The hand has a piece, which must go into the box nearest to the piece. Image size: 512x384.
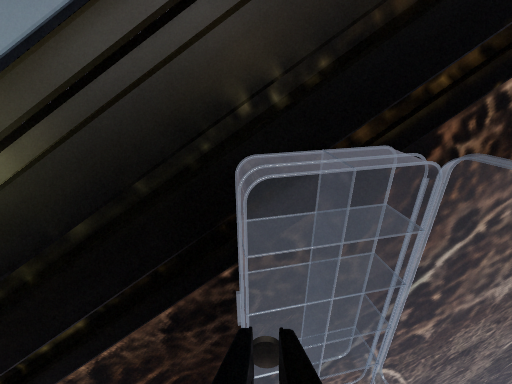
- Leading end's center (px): (266, 346)
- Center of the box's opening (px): (289, 330)
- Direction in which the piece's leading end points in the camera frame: [0.05, -0.29, 0.96]
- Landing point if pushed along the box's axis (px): (264, 340)
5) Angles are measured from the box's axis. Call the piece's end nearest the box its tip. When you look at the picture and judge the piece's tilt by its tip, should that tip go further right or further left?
The tip should go further left.
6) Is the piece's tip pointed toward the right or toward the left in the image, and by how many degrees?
Toward the right, 12.6°
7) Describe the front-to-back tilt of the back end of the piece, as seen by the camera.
Leaning toward the camera
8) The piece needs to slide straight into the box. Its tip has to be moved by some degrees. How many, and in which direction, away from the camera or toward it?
12.4 degrees, toward the camera.
